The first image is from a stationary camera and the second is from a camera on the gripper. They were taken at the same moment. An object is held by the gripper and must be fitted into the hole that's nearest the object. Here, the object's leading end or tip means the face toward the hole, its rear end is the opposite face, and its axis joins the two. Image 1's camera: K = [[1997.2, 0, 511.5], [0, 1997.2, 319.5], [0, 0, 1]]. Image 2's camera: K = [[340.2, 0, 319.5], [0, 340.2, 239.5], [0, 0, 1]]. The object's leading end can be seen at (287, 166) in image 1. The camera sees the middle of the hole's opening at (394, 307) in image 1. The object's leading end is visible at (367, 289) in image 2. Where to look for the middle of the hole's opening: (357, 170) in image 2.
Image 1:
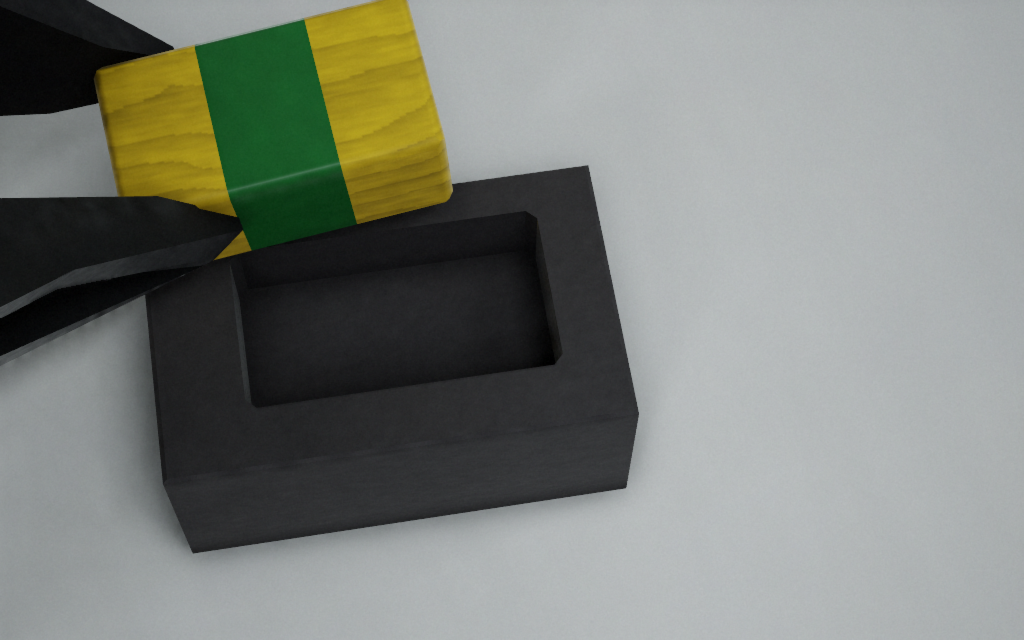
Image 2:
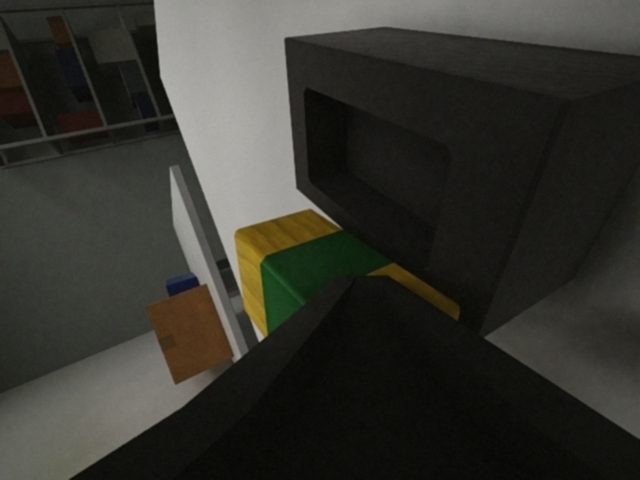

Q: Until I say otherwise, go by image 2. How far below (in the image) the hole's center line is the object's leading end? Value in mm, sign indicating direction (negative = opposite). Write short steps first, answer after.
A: Leading end at (367, 289), hole at (357, 170)
Gap along the axis ≈ 5.3 mm
Pushed straight in, it lands at (386, 281)
Its miss has a component of 113.6 px down in the image
Scale that way ≈ 4.42 px/mm
Offset = 113.6 / 4.42 = 25.7 mm
=> 25.7
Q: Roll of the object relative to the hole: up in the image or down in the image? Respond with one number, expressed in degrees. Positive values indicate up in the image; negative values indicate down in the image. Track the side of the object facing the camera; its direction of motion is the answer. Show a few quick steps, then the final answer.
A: Across its leading end, its midline runs from (312, 246) to (452, 356)
Matched to the hole, that would run from (312, 240) to (449, 364)
So it's rolled about 5° up in the image
=> 5
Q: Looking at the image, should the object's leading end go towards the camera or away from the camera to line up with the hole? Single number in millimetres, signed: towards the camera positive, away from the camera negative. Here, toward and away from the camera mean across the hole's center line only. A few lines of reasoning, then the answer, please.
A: Image 2: leading end at (367, 289), hole at (357, 170)
Image 1: leading end at (287, 166), hole at (394, 307)
Let g be the gap along the axis, d the offset away from image 2's camera, and s the offset downward in image 2
s ≈ 25.7 mm
In image 2 it looks 5.0 mm out along the axis: 0.84 g + 0.53 d - 0.11 s = 5.0
In image 1 it looks -13.7 mm across the axis (right is positive): 0.71 d - 0.71 s = -13.7
Solving: g = 5.3 mm, d = 6.4 mm
=> 6.4
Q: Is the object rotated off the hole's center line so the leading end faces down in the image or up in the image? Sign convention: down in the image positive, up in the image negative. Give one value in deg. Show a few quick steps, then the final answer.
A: Leading end at (367, 289)
10 mm back along its center line: (332, 306)
If it were straight, that would be at (330, 307)
The difference has a component of 1.4 px up in the image
At about 4.67 px/mm, that's 1.4 / 4.67 = 0.3 mm
Its rear end leans asin(0.3 / 10) = 2° that way, so its leading end points down in the image
=> 2
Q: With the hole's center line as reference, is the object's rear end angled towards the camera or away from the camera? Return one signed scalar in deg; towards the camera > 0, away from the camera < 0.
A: 6
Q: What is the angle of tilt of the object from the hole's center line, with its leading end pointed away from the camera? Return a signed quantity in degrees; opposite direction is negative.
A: 6
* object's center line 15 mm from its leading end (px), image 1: (273, 124)
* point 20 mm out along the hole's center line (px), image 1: (387, 245)
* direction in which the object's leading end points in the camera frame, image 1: [0.03, 0.33, 0.94]
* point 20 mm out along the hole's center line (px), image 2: (274, 195)
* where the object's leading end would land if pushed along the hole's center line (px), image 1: (291, 183)
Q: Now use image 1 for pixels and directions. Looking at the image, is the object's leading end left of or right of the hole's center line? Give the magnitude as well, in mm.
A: 12.6 mm left
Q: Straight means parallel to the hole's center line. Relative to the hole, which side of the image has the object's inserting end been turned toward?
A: Right
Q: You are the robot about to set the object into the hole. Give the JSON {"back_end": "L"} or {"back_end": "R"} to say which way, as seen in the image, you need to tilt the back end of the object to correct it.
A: {"back_end": "R"}
